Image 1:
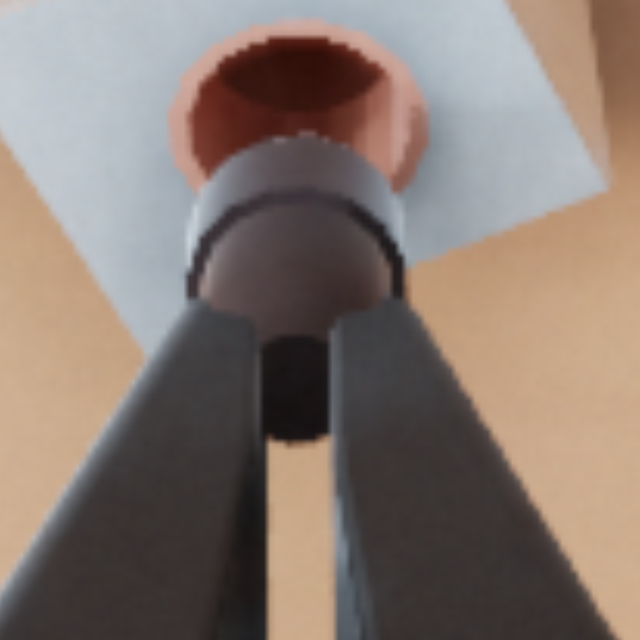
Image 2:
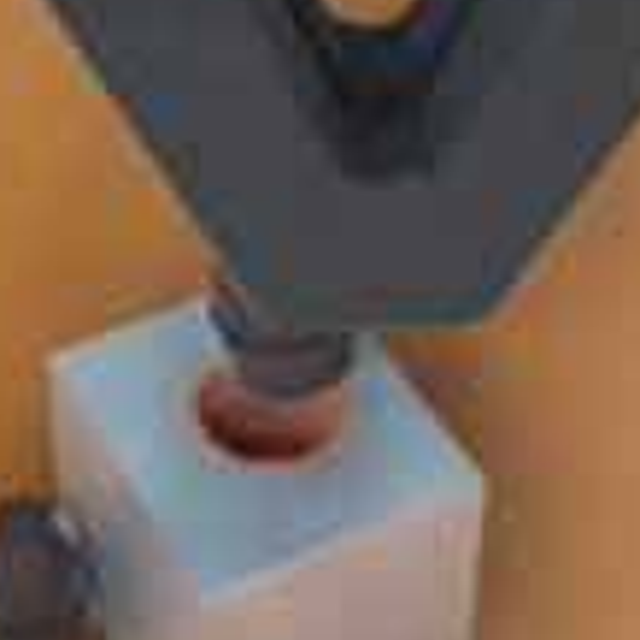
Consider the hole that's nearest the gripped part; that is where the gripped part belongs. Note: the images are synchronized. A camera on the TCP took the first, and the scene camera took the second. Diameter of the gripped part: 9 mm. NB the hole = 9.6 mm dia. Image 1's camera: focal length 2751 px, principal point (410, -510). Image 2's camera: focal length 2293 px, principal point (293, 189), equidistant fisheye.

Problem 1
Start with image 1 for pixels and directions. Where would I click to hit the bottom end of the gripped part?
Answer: (297, 219)

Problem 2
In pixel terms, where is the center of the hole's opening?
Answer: (298, 129)

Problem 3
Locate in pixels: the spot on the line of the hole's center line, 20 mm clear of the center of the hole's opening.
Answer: (291, 457)

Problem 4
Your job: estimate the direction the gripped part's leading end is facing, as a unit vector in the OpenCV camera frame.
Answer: [-0.03, -0.25, 0.97]

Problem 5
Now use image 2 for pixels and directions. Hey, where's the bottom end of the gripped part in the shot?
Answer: (294, 361)

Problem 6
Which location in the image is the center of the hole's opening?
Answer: (269, 406)

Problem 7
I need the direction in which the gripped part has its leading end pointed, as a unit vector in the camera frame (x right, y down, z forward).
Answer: [0.16, 0.73, 0.67]

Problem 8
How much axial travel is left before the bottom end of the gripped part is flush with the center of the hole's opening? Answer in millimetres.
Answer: 4.2 mm

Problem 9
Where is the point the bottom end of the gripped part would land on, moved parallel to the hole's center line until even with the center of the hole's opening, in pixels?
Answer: (294, 405)

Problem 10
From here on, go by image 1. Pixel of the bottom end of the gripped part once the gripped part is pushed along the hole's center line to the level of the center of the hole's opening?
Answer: (299, 158)

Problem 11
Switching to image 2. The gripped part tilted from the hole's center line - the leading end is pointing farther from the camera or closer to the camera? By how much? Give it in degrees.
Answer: 0.0°

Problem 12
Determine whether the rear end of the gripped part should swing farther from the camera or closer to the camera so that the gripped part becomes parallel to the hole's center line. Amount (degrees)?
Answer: 0.0°

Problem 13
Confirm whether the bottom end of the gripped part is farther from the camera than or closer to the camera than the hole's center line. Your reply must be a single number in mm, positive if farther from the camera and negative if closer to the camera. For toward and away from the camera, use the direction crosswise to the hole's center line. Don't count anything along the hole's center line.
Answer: 0.1

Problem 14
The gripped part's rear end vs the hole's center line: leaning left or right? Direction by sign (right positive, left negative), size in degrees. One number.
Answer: -9.4

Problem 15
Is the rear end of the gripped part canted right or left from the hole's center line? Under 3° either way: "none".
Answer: Left
